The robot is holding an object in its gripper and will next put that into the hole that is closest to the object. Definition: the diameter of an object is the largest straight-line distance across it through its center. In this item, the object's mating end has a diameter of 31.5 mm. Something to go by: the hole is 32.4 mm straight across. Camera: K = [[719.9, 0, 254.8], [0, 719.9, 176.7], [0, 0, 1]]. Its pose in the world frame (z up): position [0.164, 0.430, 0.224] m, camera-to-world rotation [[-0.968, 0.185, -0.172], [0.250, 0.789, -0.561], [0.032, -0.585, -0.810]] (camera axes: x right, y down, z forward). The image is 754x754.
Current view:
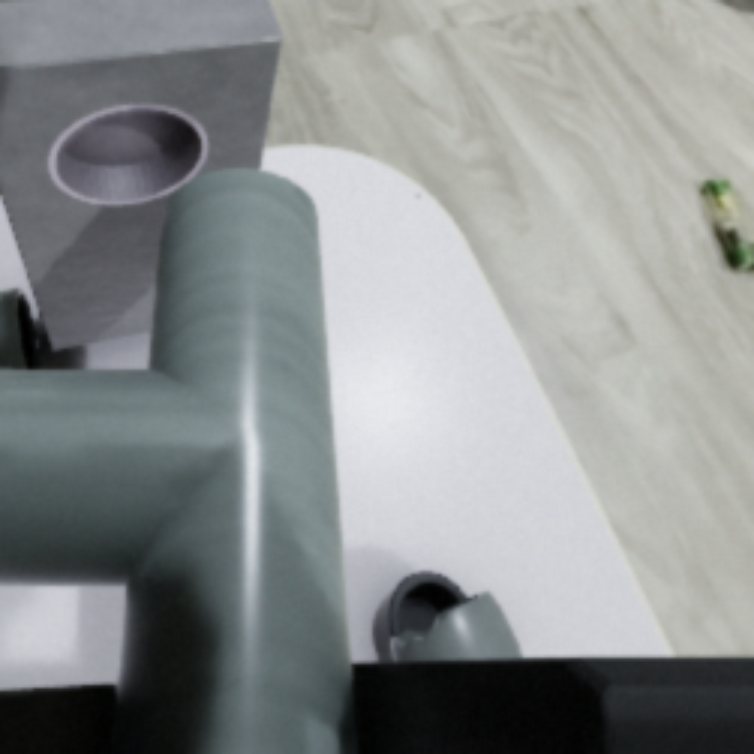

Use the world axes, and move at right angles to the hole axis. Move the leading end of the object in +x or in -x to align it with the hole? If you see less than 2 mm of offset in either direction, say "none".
+x

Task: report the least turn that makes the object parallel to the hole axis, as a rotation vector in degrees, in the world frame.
[-5, 0, 14]

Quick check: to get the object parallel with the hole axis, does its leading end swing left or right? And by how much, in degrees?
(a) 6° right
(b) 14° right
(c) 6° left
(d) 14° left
d

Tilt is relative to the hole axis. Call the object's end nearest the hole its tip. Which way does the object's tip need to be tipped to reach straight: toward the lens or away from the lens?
Toward the lens, by 6°.

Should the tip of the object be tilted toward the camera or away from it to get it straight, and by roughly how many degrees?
Toward the camera, 6°

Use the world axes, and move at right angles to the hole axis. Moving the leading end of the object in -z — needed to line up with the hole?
yes
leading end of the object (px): (240, 217)
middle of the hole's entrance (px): (130, 158)
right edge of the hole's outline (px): (201, 141)
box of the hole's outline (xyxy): [55, 109, 201, 201]
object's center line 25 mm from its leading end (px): (239, 326)
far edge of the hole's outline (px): (143, 198)
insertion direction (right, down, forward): [-0.25, -0.79, 0.56]
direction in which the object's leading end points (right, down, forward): [0.00, -0.76, 0.65]

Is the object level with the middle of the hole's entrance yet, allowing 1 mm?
no
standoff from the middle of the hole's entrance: 23.4 mm
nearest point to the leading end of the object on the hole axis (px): (148, 246)
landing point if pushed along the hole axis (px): (215, 131)
